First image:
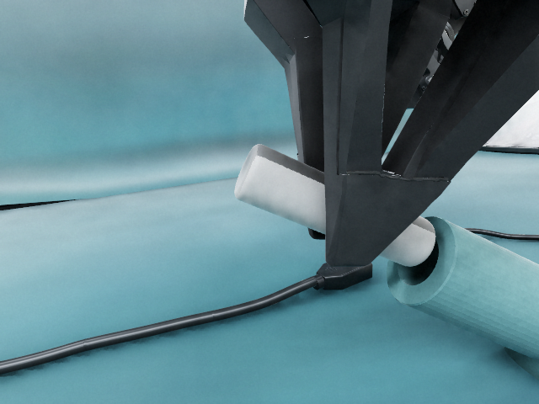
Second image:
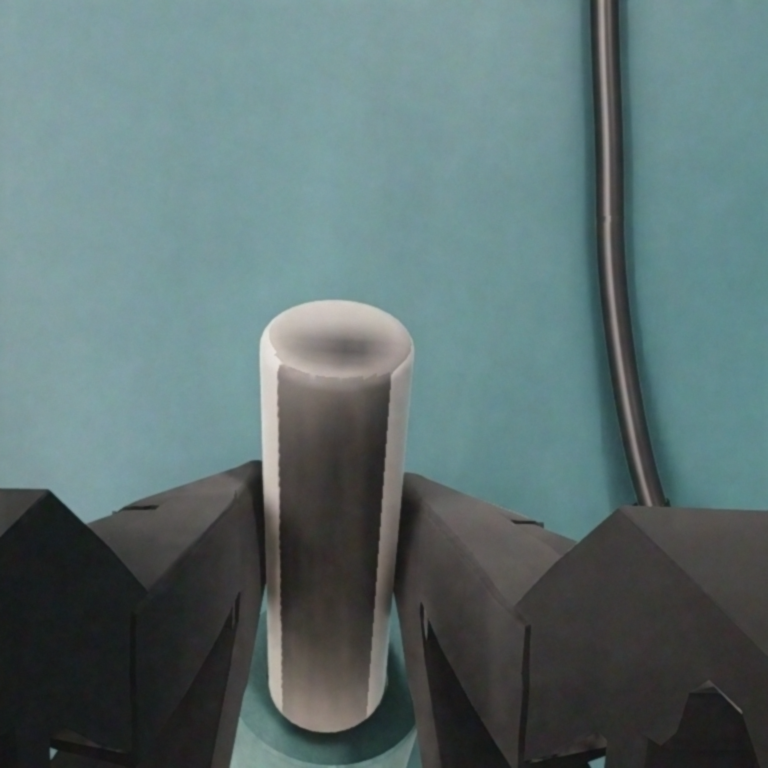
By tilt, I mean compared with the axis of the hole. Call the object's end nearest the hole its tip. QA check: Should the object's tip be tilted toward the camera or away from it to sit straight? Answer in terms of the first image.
The tip should be tilted 6° toward the camera.

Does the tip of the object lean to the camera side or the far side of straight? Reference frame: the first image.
It leans to the far side, by 6°.

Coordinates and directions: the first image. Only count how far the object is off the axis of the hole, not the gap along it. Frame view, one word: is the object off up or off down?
up

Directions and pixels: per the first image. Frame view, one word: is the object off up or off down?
up

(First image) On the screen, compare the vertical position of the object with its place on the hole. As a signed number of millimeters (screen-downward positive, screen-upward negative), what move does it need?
+4.4 mm

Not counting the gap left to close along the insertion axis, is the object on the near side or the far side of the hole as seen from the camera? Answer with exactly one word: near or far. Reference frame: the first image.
near
